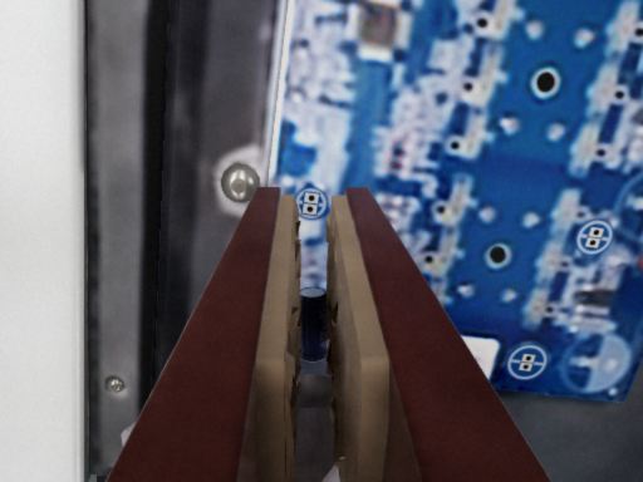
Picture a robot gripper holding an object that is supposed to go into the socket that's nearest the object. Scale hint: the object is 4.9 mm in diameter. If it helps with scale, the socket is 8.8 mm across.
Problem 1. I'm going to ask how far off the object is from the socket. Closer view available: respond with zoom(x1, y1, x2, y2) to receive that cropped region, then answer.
zoom(190, 240, 410, 460)
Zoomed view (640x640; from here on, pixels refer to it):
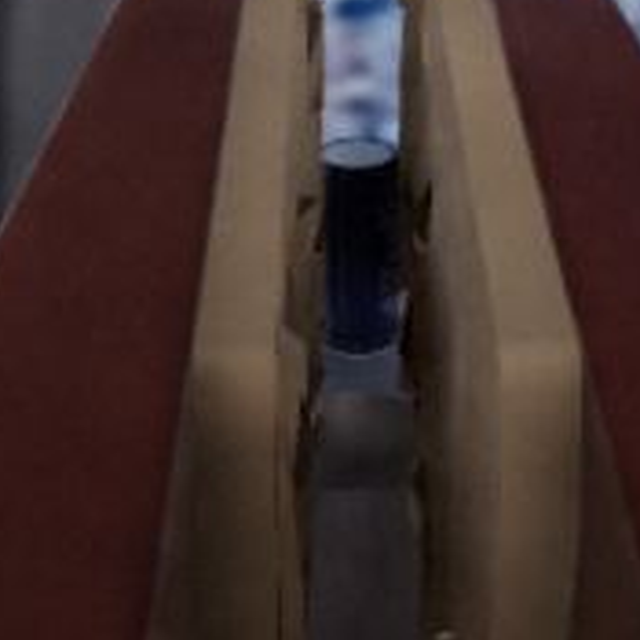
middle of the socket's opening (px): (354, 439)
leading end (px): (358, 338)
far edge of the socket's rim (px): (355, 390)
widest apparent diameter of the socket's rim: 167 px
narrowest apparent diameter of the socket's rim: 103 px
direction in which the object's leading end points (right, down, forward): [0.00, 0.96, 0.28]
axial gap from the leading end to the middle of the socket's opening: 3 mm
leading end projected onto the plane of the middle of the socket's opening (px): (358, 392)
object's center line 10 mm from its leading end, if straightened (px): (360, 172)
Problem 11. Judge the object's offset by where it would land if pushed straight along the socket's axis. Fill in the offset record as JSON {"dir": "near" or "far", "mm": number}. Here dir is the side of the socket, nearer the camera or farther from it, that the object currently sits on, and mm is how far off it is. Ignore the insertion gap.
{"dir": "far", "mm": 4}
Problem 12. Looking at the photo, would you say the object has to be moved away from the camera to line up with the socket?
No
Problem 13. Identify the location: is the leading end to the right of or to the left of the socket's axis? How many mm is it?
0 mm
